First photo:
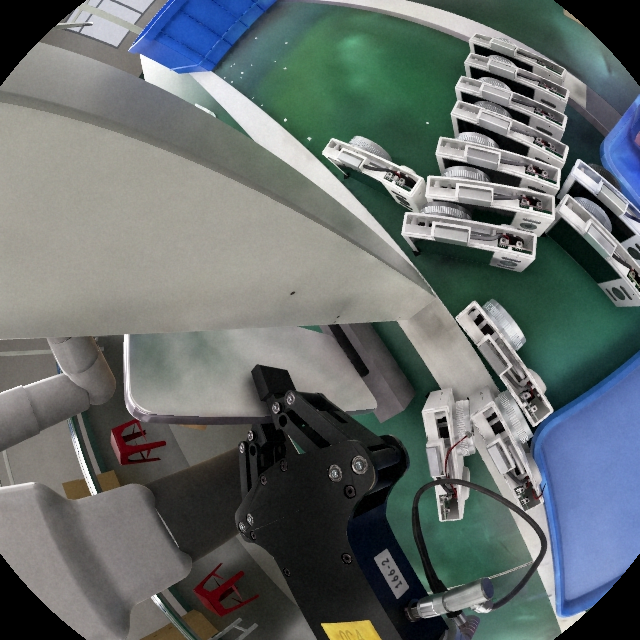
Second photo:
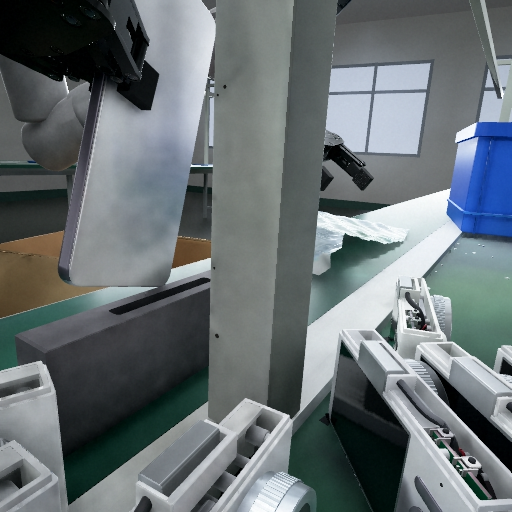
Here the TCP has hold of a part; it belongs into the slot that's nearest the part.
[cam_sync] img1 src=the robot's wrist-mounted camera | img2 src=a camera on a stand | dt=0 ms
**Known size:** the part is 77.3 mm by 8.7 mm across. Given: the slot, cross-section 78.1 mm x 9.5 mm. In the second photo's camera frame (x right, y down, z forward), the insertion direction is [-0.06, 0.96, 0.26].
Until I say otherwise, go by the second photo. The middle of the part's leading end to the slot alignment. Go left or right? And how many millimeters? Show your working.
Leading end at (120, 286), slot at (167, 293)
Gap along the axis ≈ 12.1 mm
Pushed straight in, it lands at (120, 307)
Its miss has a component of 46.5 px left
Scale that way ≈ 1.81 px/mm
Offset = 46.5 / 1.81 = 25.7 mm
=> right, 25.7 mm
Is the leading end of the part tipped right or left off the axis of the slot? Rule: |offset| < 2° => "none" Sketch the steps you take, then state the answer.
Leading end at (120, 286)
50 mm back along its center line: (137, 194)
If it were straight, that would be at (117, 192)
The difference has a component of 19.7 px right
At about 2.03 px/mm, that's 19.7 / 2.03 = 9.7 mm
Its rear end leans asin(9.7 / 50) = 11° that way, so its leading end points left
=> left
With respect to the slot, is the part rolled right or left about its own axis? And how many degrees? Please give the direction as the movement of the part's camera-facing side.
right, 9°
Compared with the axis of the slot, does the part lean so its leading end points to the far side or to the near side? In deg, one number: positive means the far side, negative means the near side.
-13
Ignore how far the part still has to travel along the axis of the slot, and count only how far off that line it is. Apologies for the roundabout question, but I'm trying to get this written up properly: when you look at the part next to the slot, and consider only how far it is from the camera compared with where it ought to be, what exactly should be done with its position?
Move it farther from the camera
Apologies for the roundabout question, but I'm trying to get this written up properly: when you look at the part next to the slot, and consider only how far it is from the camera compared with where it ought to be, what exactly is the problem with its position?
It's too close to the camera
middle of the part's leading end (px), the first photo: (352, 372)
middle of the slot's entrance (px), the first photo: (341, 338)
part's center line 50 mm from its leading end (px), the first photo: (311, 367)
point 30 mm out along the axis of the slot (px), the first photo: (325, 340)
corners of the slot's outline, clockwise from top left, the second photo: (106, 310), (203, 276), (214, 280), (118, 315)
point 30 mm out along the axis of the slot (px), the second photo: (167, 245)
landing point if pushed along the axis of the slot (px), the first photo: (358, 369)
